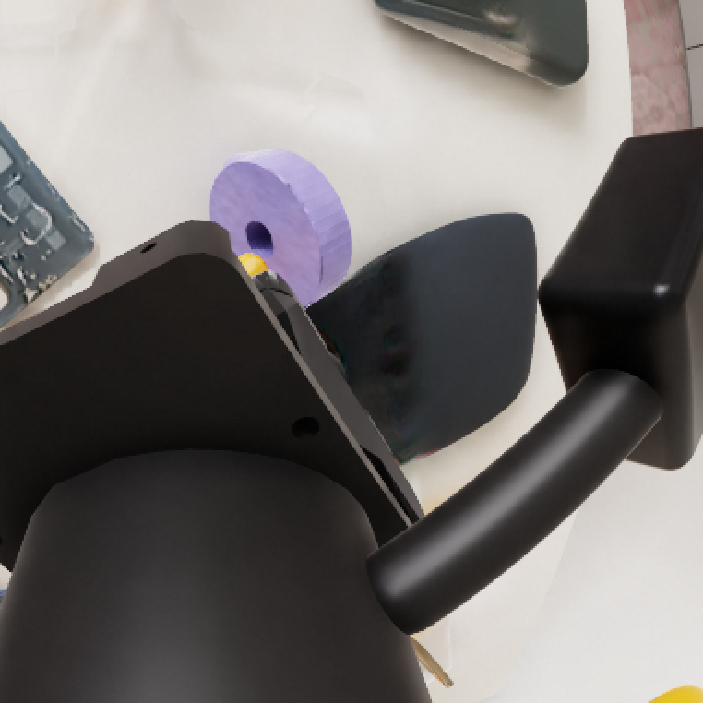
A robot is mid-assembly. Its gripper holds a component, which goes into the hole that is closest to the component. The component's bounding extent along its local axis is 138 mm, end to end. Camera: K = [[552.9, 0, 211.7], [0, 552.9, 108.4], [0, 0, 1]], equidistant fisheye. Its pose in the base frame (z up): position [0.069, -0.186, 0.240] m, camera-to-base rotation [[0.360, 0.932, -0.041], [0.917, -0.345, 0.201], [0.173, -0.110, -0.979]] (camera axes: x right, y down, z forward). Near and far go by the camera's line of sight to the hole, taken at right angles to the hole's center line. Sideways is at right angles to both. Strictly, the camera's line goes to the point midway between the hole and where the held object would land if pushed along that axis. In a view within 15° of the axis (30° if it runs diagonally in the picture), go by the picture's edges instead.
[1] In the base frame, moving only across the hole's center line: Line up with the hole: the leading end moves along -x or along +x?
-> -x
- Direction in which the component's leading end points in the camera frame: [0.73, -0.47, 0.50]
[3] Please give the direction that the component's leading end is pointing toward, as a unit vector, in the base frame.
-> [-0.19, 0.93, -0.31]
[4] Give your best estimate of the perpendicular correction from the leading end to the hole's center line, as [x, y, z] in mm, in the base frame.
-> [-7.6, 0.4, -0.3]
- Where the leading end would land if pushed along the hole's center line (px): (266, 261)
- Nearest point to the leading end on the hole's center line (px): (252, 243)
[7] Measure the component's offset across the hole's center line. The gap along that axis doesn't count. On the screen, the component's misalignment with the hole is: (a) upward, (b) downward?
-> (b) downward
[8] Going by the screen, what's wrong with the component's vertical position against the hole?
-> It's low
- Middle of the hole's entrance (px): (259, 239)
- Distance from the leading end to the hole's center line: 0.0077 m
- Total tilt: 16.0 deg
